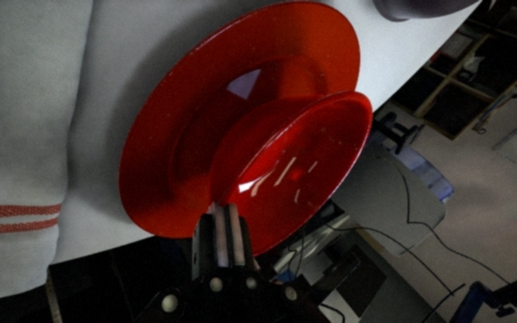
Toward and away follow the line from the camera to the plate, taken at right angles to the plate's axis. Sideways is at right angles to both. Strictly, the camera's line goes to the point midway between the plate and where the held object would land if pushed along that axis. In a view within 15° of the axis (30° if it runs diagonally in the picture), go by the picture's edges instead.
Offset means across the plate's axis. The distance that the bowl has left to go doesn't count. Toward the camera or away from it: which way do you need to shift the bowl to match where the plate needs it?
Away
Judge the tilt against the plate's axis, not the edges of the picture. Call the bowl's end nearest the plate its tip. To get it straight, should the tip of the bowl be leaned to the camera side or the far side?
Lean it 4° to the camera side.
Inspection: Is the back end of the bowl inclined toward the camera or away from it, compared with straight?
The back end is inclined 4° toward the camera.
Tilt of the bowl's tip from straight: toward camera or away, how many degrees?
Away, 4°
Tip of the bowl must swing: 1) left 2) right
2
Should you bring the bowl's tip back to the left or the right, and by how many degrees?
The right, 4°
